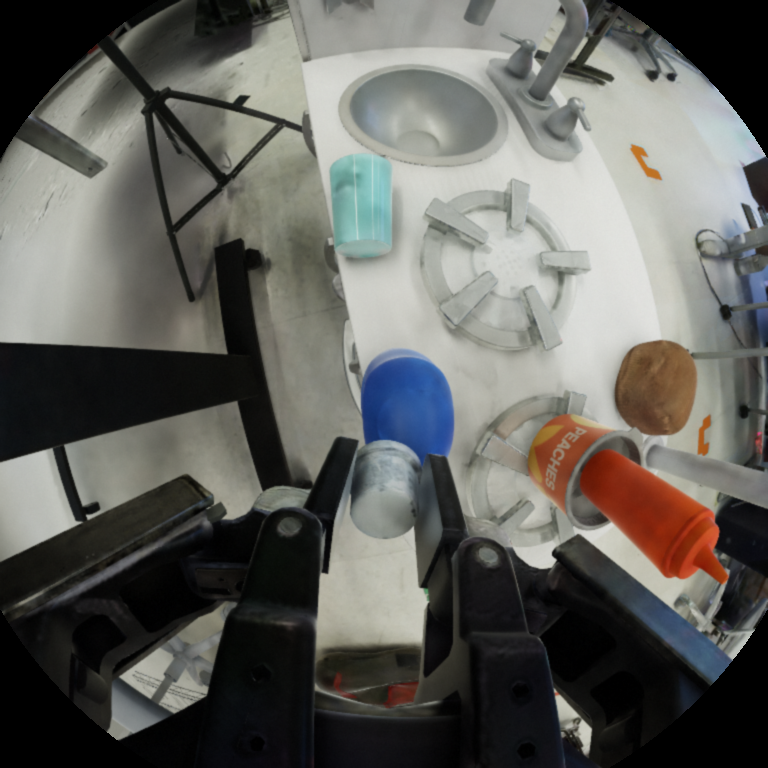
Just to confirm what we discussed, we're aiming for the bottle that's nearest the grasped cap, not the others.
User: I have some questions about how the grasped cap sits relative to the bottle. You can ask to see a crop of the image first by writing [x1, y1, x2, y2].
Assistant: [290, 370, 470, 550]
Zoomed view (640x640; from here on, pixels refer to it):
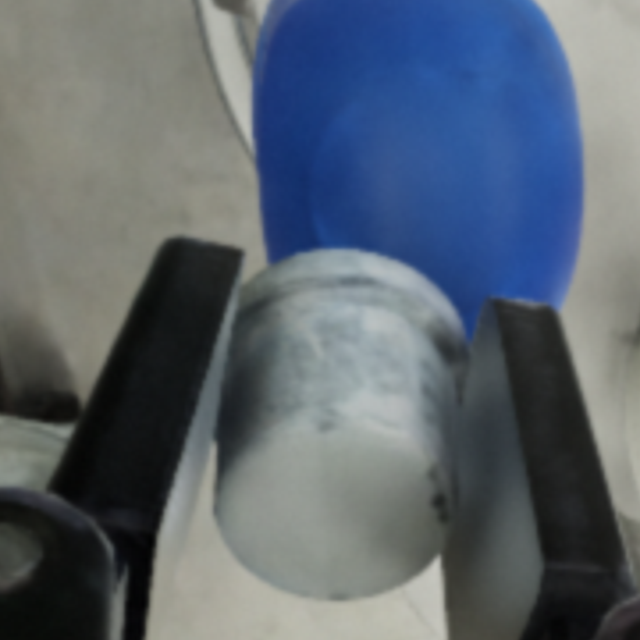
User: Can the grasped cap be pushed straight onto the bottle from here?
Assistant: Not yet. Tilt the grasped cap's tail end 4° to the right and 10° nearer to the camera, pivoting on its leading end. Move the grasped cap 12.4 mm to the right and 7.4 mm nearer to the camera. Then slide it straight on.
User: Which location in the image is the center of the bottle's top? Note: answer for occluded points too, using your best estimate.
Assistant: [438, 243]
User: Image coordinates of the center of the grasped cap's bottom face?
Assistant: [339, 365]
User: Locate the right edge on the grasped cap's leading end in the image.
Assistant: [468, 340]
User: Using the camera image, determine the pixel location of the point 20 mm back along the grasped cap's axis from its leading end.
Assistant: [335, 485]
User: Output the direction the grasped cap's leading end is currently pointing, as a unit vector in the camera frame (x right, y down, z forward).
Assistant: [0.02, -0.23, 0.97]
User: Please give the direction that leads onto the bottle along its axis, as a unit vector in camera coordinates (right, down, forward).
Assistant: [-0.01, -0.05, 1.00]
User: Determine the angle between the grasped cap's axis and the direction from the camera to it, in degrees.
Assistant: 30°
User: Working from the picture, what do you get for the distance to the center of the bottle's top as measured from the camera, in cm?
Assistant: 11.5 cm
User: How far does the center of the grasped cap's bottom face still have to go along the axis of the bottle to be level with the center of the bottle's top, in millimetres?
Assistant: Can't tell exactly when looking along the axis: roughly 2 to 14 mm. A side view would help.
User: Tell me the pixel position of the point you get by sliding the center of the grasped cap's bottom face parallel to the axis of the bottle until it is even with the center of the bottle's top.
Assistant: [337, 334]
